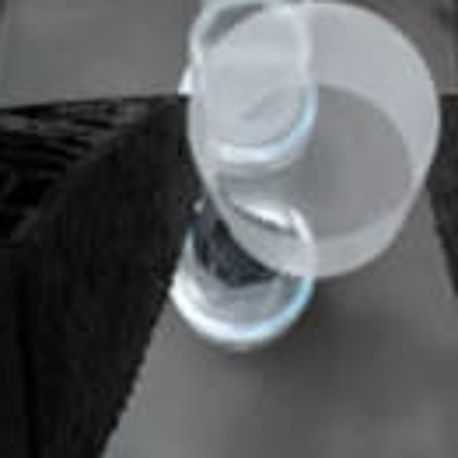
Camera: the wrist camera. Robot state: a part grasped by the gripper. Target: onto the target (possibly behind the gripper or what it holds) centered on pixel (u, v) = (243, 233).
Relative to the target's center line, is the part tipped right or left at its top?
left
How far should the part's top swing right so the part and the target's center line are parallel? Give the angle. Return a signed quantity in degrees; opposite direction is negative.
4.8
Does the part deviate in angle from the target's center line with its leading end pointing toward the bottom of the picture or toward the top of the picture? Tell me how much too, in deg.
1.7° up
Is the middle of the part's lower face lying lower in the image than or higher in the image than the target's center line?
lower
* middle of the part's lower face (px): (315, 177)
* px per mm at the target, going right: 4.3
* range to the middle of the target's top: 21.8 cm
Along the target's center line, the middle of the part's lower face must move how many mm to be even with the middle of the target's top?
Hard to tell when looking along the axis: probably 71 to 94 mm. A look from the side would help.
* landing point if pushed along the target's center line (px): (289, 262)
